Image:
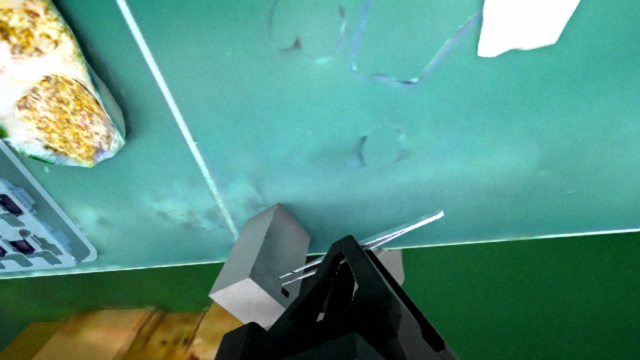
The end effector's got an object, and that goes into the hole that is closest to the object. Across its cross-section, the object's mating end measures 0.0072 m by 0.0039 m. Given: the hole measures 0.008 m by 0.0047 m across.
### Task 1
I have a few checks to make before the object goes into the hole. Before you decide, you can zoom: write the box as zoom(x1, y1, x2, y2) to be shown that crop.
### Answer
zoom(250, 230, 350, 330)
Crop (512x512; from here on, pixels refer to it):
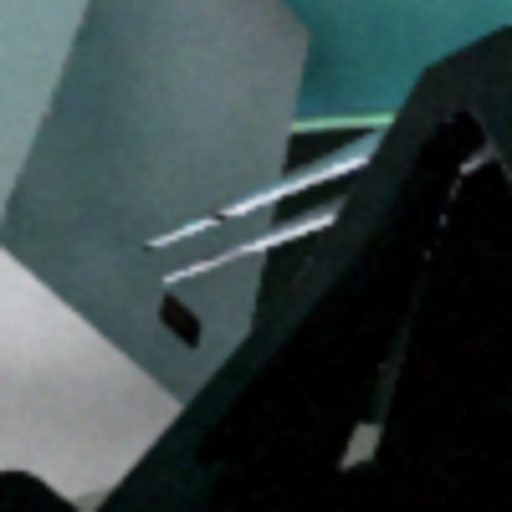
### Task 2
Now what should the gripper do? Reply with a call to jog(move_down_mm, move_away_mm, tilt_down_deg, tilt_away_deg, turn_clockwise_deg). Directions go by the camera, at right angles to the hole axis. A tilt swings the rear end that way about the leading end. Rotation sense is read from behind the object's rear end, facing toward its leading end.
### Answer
jog(8.2, 5.3, 1, -1, -19)
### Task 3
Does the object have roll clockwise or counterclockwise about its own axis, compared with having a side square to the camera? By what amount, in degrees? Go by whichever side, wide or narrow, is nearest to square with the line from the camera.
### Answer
Hard to tell from this view: probably between 11° counterclockwise and 46° counterclockwise. A closer look or another angle would help.
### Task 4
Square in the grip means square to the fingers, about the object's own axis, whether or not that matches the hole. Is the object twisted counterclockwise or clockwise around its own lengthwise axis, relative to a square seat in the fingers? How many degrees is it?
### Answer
Hard to tell from this view: probably between 47° clockwise and 12° clockwise. A closer look or another angle would help.
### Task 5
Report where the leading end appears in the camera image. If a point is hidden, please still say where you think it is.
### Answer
(155,263)
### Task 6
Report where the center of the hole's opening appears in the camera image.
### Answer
(181,321)
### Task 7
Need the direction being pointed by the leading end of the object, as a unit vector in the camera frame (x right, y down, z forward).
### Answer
[-0.81, 0.46, 0.37]
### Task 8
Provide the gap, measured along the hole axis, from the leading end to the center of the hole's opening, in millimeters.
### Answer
3.0
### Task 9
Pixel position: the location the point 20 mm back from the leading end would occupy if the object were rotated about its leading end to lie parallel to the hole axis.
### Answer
(271,215)
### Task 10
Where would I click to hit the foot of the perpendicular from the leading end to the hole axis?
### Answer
(197,314)
